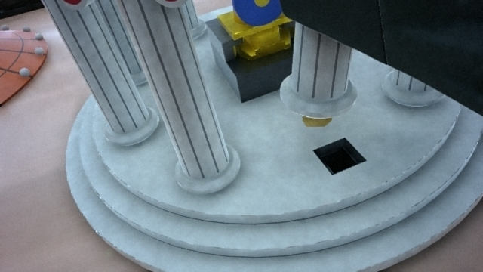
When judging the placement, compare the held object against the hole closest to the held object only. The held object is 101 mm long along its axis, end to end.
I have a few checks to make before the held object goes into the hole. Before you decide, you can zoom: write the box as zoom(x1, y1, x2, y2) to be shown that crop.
zoom(240, 50, 420, 230)
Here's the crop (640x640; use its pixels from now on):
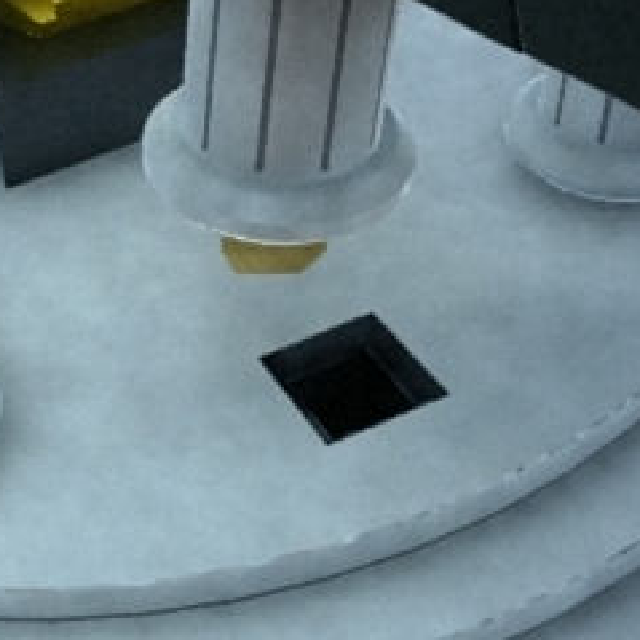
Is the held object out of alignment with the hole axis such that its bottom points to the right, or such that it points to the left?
Left
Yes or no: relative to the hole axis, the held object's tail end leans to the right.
Yes
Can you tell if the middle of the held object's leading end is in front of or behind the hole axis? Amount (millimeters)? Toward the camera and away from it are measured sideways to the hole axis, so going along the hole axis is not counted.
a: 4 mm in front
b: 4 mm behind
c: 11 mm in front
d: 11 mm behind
b
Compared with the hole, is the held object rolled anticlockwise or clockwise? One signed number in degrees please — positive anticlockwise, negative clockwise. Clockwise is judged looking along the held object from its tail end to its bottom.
-22
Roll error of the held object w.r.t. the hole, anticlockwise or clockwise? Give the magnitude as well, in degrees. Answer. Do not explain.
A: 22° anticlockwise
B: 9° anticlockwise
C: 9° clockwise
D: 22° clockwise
D
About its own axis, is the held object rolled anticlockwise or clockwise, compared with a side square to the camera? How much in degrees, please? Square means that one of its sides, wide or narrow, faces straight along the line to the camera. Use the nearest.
11° anticlockwise
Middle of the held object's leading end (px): (264, 254)
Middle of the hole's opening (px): (350, 375)
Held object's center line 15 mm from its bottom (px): (277, 140)
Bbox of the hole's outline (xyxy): [262, 314, 444, 441]
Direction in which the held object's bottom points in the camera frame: [0.05, 0.73, 0.68]
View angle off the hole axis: 43°
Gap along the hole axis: 15 mm
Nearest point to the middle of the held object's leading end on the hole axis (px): (353, 277)
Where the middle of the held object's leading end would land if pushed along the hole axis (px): (268, 349)
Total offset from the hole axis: 10 mm
